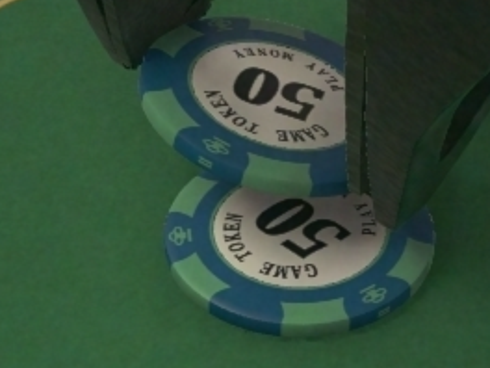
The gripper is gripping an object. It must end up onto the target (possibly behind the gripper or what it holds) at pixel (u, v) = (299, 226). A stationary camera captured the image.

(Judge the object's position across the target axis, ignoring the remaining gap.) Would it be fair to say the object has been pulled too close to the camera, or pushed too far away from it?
pushed
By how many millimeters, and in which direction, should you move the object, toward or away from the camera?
10.9 mm toward the camera
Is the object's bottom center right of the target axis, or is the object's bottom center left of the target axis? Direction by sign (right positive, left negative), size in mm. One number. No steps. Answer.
-3.8
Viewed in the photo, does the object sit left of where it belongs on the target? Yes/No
Yes
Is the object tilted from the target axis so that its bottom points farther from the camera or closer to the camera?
closer
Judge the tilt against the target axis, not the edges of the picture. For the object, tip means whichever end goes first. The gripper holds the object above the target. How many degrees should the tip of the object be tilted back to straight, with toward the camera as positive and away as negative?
-2°
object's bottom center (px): (272, 111)
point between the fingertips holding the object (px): (273, 121)
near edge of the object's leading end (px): (273, 197)
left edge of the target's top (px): (162, 227)
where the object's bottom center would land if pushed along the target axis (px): (273, 178)
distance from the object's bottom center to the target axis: 11.5 mm
